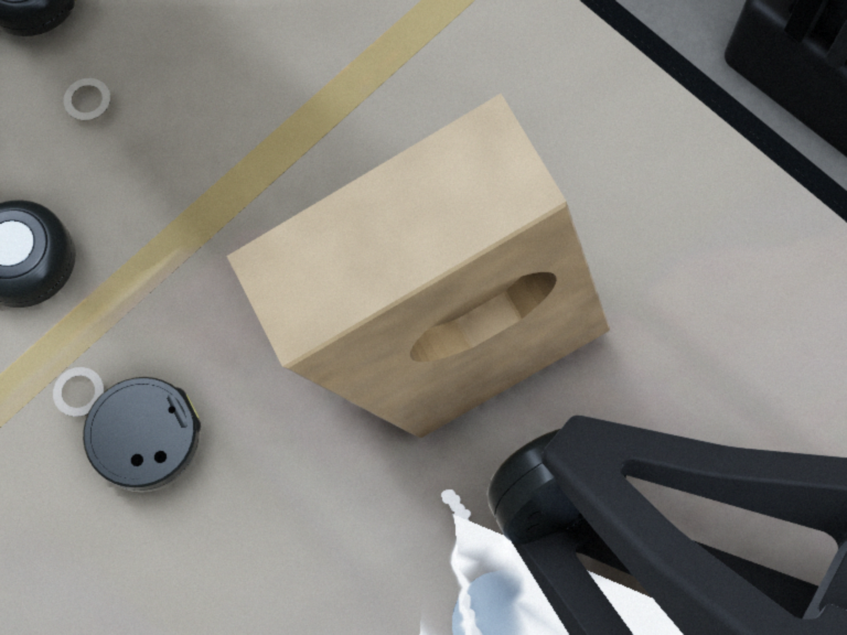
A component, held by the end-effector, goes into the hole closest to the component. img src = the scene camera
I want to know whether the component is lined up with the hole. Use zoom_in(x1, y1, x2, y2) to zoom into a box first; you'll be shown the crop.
zoom_in(340, 250, 690, 600)
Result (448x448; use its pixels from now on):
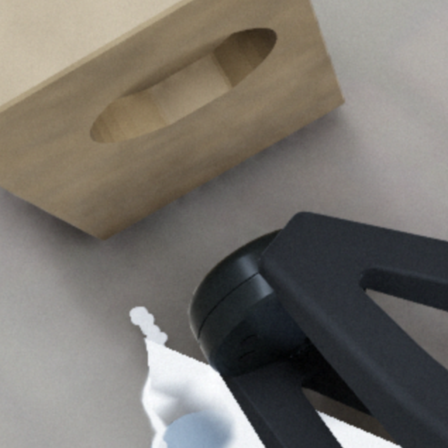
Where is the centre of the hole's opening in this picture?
x=184, y=87
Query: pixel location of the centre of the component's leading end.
x=255, y=265
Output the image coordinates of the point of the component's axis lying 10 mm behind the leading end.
x=283, y=313
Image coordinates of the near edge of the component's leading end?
x=238, y=238
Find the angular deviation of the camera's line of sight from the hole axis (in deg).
75
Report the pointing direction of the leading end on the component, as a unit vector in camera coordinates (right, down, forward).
[-0.42, -0.73, 0.53]
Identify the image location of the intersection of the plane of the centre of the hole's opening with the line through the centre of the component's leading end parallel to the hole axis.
x=176, y=124
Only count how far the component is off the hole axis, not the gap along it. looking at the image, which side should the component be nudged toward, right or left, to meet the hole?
right
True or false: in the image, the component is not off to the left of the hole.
False
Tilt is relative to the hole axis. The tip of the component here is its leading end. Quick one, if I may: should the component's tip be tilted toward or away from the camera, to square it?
Toward
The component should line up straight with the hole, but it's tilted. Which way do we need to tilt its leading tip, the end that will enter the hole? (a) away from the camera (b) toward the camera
b
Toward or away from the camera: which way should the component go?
Toward the camera
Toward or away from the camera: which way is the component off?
Away from the camera
